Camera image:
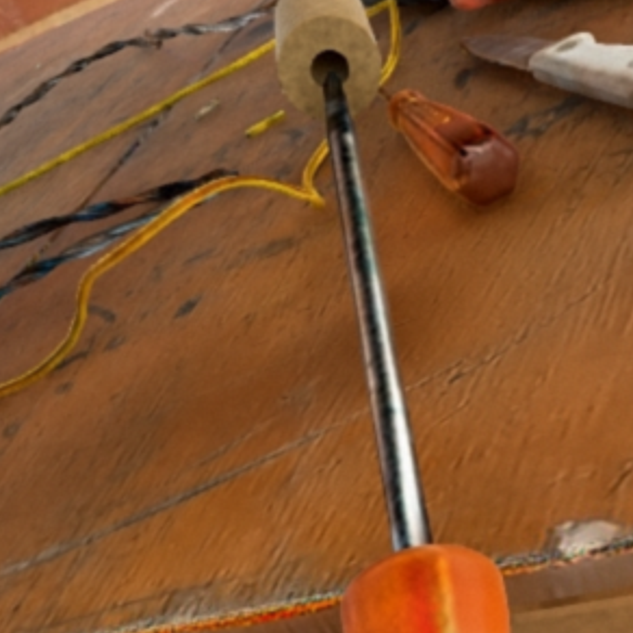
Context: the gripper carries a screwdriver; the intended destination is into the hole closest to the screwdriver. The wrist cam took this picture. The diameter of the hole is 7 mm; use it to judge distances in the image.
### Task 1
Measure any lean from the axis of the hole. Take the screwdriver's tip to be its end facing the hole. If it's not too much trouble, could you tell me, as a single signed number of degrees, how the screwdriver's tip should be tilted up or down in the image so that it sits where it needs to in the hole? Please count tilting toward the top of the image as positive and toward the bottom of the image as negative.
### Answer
-22°

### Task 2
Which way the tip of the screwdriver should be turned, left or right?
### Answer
It should be turned to the right.

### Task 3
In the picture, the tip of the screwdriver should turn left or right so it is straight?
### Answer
right
